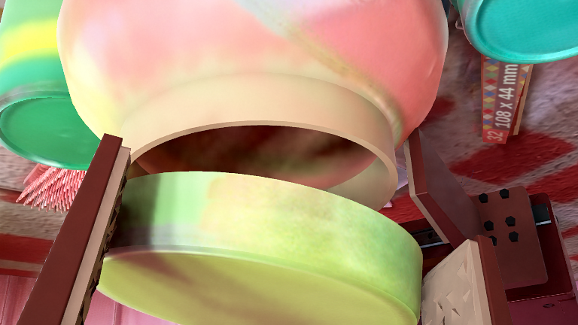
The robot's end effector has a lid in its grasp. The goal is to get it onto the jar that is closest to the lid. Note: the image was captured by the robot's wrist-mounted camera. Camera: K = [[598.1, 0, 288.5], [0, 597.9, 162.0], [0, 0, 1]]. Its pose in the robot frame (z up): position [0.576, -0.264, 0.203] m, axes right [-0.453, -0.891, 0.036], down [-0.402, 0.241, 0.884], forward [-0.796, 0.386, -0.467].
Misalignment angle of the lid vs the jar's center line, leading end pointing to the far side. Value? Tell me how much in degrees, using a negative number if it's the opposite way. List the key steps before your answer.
Leading end at [258, 246]
10 mm back along its center line: [251, 283]
If it were straight, that would be at [258, 283]
The difference has a component of 0.1 px to the far side
At about 1.14 px/mm, that's 0.1 / 1.14 = 0.1 mm
Its back end leans asin(0.1 / 10) = 1° that way, so its leading end points to the near side
Answer: -1
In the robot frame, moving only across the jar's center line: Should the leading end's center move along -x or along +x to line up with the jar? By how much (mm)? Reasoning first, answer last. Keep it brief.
Move right ≈ 0.1 mm, along [-0.49, -0.87, 0.00]
Move to the far side ≈ 4.0 mm, along [-0.87, 0.49, 0.00]
x: 0.1 × -0.49 + 4.0 × -0.87 = -3.5 mm
Answer: 3.5 mm -x
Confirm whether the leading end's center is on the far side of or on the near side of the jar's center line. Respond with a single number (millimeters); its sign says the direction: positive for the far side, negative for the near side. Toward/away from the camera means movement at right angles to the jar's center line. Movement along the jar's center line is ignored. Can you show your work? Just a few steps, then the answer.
Leading end at [258, 246], jar at [258, 194]
Gap along the axis ≈ 17.0 mm
Pushed straight on, it lands at [257, 187]
Its miss has a component of 6.2 px to the near side
Scale that way ≈ 1.53 px/mm
Offset = 6.2 / 1.53 = 4.1 mm
Answer: -4.1
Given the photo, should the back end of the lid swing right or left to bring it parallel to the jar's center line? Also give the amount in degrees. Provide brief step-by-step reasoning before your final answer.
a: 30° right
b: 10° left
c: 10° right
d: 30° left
Leading end at [258, 246]
10 mm back along its center line: [251, 283]
If it were straight, that would be at [258, 283]
The difference has a component of 7.0 px left
At about 3.94 px/mm, that's 7.0 / 3.94 = 1.8 mm
Its back end leans asin(1.8 / 10) = 10° that way, so its leading end points right
Answer: c
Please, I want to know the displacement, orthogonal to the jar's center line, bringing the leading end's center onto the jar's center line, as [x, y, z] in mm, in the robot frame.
[-3.6, 1.9, 0.0]
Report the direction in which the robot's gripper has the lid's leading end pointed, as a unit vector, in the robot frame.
[-0.08, -0.16, -0.98]
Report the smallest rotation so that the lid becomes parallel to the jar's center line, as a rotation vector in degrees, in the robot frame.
[9, -5, 0]
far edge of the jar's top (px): [258, 242]
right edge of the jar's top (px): [396, 191]
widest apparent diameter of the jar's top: 285 px
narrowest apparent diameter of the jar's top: 122 px
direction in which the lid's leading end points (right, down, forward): [0.14, -0.88, 0.46]
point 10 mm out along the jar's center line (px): [258, 227]
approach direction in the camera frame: [-0.04, -0.88, 0.47]
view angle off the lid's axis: 71°
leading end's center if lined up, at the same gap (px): [258, 251]
